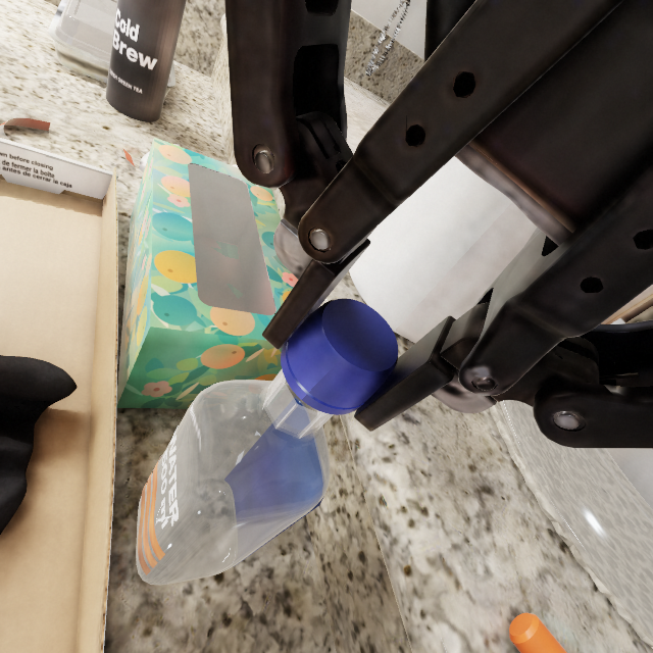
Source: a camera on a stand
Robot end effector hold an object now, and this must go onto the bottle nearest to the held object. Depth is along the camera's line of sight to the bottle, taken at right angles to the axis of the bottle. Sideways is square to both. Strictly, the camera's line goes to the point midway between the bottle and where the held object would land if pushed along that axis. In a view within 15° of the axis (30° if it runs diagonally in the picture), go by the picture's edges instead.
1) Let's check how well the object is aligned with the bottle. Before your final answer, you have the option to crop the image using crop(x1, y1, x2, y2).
crop(190, 290, 410, 510)
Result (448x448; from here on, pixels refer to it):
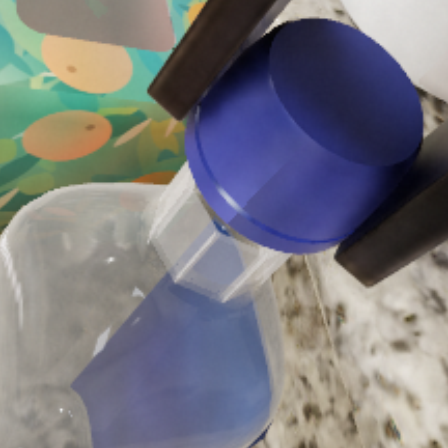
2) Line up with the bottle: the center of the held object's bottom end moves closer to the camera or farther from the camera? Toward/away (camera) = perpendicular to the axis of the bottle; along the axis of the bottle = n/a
farther
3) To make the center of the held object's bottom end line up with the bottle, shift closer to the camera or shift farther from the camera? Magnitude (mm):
10.1 mm farther
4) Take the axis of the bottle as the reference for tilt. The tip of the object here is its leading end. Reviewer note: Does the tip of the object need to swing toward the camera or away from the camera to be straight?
The tip needs to swing 4° toward the camera.
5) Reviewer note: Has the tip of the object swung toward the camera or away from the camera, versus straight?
The tip has swung 4° away from the camera.
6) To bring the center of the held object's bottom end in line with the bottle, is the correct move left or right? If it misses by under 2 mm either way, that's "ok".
ok
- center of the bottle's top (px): (251, 194)
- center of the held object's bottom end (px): (275, 163)
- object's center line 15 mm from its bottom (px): (324, 112)
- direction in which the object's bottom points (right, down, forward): [-0.47, 0.57, 0.68]
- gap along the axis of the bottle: 19.4 mm
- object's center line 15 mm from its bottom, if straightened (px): (325, 107)
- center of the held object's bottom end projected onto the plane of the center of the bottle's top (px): (222, 225)
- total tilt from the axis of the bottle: 4 deg
